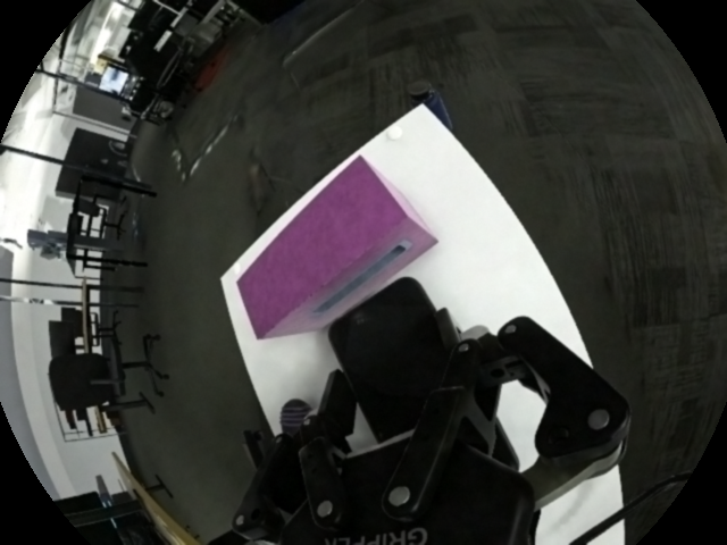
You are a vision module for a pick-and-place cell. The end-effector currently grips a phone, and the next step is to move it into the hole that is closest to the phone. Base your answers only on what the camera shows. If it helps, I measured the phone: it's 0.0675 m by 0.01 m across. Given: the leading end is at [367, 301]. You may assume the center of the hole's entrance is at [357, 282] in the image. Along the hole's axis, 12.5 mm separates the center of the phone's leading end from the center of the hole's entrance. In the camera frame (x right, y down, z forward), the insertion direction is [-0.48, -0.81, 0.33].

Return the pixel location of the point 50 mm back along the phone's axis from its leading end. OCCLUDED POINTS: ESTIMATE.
[405, 374]
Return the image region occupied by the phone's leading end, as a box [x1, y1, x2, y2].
[328, 274, 408, 325]
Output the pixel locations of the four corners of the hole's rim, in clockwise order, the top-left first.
[311, 312], [398, 244], [407, 248], [324, 311]
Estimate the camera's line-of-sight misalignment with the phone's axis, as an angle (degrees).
70.1°
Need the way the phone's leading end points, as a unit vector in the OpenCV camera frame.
[-0.42, -0.79, 0.44]
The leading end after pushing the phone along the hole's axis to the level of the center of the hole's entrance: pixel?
[358, 285]
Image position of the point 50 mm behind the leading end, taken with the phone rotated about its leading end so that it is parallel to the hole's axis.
[408, 372]
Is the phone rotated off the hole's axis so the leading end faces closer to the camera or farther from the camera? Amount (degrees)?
farther, 6.5°
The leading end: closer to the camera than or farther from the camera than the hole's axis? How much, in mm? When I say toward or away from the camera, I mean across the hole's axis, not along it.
Can't tell exactly from this view: somewhere between 3.0 mm farther and 13.0 mm farther. I'd look again from closer, or from another side.
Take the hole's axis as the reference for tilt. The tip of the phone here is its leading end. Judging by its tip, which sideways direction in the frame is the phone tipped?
Right
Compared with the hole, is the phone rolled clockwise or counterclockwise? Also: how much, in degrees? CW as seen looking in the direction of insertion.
clockwise, 7.4°
